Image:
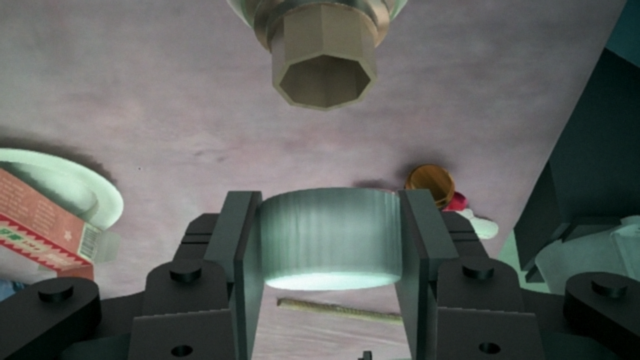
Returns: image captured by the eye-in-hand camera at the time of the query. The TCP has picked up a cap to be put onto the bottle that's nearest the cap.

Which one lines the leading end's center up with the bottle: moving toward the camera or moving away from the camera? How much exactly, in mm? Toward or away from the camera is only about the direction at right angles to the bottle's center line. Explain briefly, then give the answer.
Leading end at [330, 203], bottle at [325, 82]
Gap along the axis ≈ 29.9 mm
Pushed straight on, it lands at [324, 83]
Its miss has a component of 0.4 px away from the camera
Scale that way ≈ 2.59 px/mm
Offset = 0.4 / 2.59 = 0.2 mm
Answer: Toward, 0.2 mm
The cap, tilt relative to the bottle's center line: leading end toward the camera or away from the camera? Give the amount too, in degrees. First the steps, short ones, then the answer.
If it were straight, the cap would be seen about 64° from end-on
It's seen about 78° from end-on
Its tail end leans 78 - 64 = 14° away from the camera, so its leading end points toward the camera
Answer: Toward, 14°
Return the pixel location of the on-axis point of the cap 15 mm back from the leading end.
[333, 276]
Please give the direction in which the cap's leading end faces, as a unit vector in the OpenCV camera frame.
[-0.03, -0.97, 0.25]
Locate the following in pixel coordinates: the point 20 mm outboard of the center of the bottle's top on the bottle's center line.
[329, 160]
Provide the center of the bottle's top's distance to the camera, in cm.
16.9 cm
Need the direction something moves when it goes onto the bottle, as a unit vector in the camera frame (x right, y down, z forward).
[-0.04, -0.88, 0.47]
